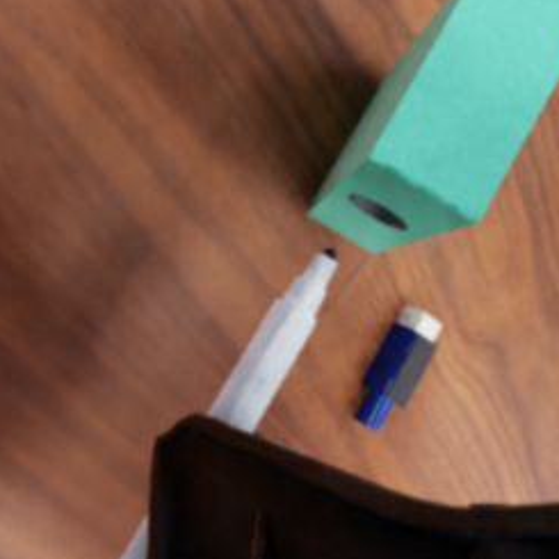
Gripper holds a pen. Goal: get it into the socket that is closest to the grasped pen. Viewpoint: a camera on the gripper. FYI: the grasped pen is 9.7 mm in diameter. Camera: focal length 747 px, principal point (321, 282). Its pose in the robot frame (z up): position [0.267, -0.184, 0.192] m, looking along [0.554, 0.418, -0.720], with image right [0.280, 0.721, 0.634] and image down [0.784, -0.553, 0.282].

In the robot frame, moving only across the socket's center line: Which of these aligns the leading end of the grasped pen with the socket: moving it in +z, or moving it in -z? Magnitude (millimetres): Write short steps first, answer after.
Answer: Move right ≈ 4.5 mm, along [0.63, 0.35, 0.69]
Move away from the camera ≈ -4.4 mm, along [0.61, 0.34, -0.72]
z: 4.5 × 0.69 + -4.4 × -0.72 = 6.3 mm
Answer: +z, 6.3 mm
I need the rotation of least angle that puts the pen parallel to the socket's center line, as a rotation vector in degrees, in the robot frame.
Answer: [2, 1, 3]
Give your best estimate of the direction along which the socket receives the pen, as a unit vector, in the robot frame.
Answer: [-0.48, 0.87, 0.00]
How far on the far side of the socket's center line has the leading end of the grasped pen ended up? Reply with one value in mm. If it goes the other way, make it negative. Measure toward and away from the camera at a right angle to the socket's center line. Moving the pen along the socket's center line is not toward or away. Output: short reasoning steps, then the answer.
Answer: Leading end at (332, 249), socket at (378, 212)
Gap along the axis ≈ 10.8 mm
Pushed straight in, it lands at (357, 206)
Its miss has a component of 4.4 px away from the camera
Scale that way ≈ 1.01 px/mm
Offset = 4.4 / 1.01 = 4.4 mm
Answer: 4.4
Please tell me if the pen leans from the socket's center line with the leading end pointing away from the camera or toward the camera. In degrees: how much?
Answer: away, 4°
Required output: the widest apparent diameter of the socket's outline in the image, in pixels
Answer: 60 px
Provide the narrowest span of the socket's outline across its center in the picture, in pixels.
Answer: 13 px
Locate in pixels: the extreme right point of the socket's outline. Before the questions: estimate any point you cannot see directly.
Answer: (404, 227)
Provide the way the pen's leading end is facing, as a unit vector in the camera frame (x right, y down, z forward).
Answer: [0.50, -0.85, 0.16]
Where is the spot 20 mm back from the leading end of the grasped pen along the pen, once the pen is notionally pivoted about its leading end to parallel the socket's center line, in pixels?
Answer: (285, 331)
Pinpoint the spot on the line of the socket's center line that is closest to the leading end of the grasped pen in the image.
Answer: (352, 257)
